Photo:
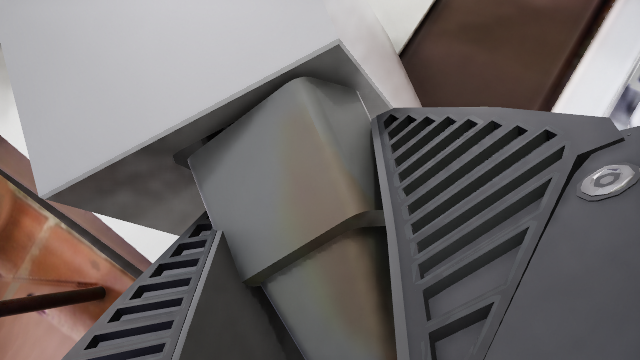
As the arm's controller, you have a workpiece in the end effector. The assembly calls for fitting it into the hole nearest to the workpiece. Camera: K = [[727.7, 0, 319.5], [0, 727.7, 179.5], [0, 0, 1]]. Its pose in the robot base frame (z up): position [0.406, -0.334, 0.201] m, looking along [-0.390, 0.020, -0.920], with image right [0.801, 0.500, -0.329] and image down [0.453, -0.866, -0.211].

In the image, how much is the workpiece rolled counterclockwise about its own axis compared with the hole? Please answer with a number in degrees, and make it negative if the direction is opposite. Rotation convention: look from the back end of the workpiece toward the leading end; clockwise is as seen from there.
16
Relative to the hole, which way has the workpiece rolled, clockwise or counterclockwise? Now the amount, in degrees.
counterclockwise, 16 degrees
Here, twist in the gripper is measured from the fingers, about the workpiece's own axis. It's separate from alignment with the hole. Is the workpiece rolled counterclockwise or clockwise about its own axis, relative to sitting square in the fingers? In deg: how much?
counterclockwise, 15 degrees
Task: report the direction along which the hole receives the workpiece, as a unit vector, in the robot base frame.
[-0.80, 0.60, 0.00]
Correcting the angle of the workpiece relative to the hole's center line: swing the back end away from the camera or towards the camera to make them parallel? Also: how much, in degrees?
towards, 2 degrees
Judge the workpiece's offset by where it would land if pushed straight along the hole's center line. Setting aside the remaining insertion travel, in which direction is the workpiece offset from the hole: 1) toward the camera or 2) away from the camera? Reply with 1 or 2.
1
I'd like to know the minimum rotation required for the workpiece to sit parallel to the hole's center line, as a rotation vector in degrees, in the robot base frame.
[-2, -2, -2]
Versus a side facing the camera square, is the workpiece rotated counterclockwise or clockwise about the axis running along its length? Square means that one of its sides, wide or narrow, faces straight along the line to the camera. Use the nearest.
counterclockwise
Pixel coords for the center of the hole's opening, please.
x=265, y=137
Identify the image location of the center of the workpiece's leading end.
x=273, y=126
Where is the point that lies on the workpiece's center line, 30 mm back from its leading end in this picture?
x=352, y=305
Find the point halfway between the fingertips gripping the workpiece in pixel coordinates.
x=343, y=224
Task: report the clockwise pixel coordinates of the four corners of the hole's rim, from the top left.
x=164, y=158, x=315, y=79, x=355, y=119, x=224, y=185
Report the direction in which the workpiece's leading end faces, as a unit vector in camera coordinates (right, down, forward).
[-0.40, -0.87, 0.28]
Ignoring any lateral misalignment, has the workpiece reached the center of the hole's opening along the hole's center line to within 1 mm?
yes
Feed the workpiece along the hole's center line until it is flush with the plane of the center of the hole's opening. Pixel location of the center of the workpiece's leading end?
x=272, y=122
